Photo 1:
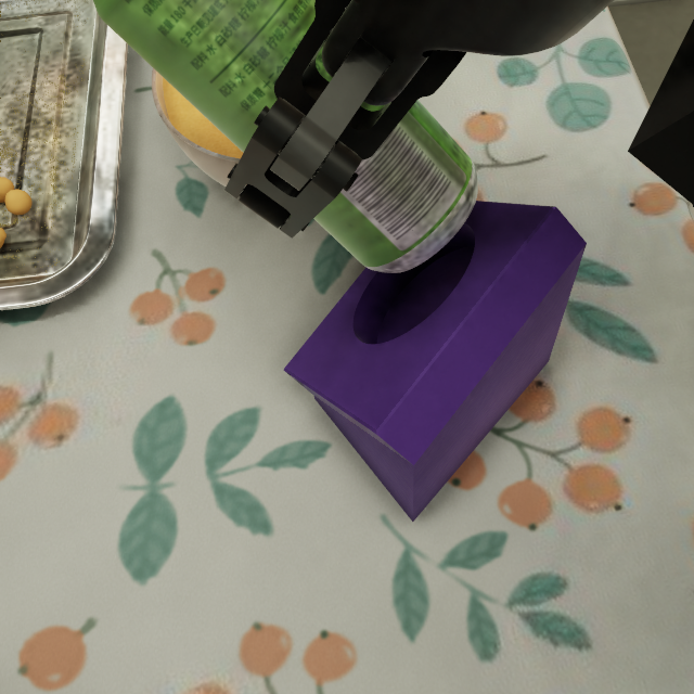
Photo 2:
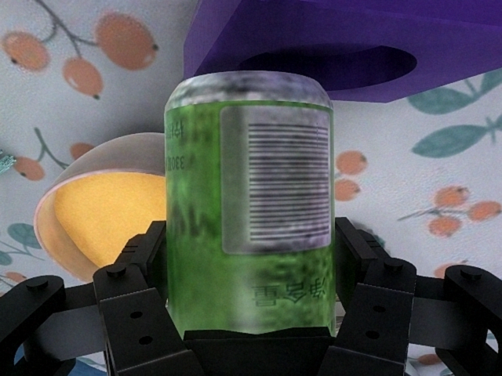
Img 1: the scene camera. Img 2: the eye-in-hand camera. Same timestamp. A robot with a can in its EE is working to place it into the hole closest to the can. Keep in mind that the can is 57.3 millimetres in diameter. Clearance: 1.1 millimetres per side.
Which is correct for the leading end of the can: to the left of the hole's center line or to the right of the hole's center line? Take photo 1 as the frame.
Right
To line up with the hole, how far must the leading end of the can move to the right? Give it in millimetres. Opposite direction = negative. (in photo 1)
-20
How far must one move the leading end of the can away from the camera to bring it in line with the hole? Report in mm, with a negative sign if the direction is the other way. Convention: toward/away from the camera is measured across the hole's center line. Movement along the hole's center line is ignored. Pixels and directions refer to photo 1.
-16
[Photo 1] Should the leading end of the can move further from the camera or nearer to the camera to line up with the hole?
Nearer
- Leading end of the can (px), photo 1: (428, 225)
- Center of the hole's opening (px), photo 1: (411, 281)
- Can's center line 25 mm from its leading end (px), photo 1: (385, 181)
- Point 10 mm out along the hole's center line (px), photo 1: (394, 264)
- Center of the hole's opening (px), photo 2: (322, 72)
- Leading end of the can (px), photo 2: (248, 88)
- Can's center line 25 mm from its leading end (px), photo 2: (249, 160)
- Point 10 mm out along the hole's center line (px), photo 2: (322, 102)
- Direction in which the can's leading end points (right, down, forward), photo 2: [-0.01, -1.00, -0.02]
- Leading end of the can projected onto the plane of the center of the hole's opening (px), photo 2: (248, 74)
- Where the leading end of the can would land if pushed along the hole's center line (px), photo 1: (435, 232)
